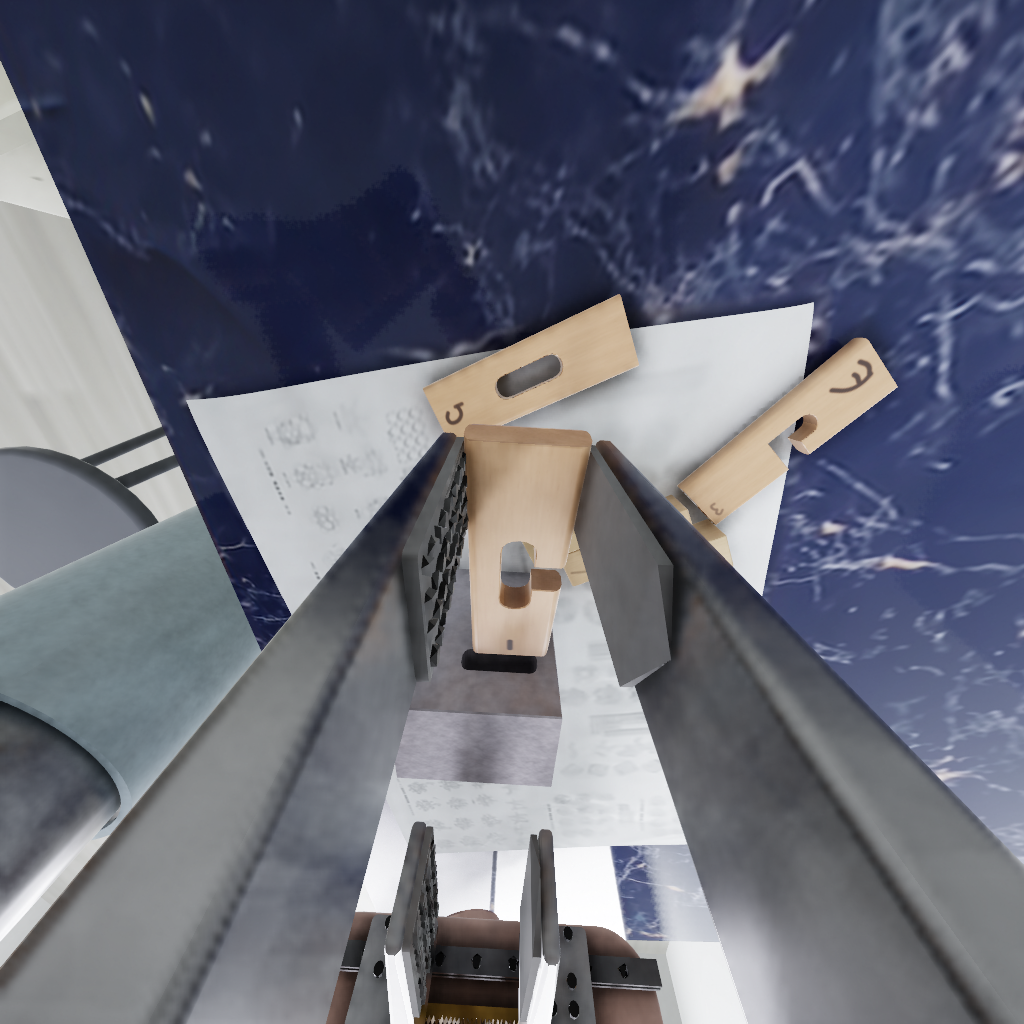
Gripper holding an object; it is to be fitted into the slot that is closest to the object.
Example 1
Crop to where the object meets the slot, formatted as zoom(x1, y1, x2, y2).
zoom(240, 360, 700, 820)
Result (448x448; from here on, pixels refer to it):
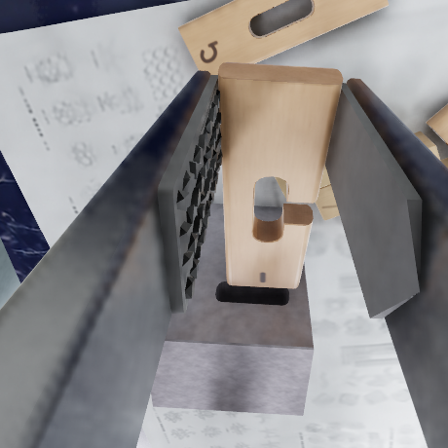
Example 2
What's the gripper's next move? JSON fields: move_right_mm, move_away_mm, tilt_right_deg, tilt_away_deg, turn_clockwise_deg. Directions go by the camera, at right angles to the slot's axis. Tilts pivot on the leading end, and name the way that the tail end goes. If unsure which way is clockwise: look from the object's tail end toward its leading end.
{"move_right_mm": -3.9, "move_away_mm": 2.1, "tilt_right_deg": 0, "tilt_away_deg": 15, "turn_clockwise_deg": 1}
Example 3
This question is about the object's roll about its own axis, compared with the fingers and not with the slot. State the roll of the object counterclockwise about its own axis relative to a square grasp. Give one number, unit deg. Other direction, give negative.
-1
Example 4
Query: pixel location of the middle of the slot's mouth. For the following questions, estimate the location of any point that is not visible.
(252, 293)
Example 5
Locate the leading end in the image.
(263, 277)
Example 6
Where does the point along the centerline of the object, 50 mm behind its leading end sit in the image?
(270, 191)
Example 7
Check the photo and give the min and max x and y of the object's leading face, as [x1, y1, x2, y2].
[226, 265, 299, 289]
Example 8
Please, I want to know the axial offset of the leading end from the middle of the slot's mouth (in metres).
0.011 m
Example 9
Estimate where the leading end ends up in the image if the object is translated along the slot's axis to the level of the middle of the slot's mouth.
(261, 297)
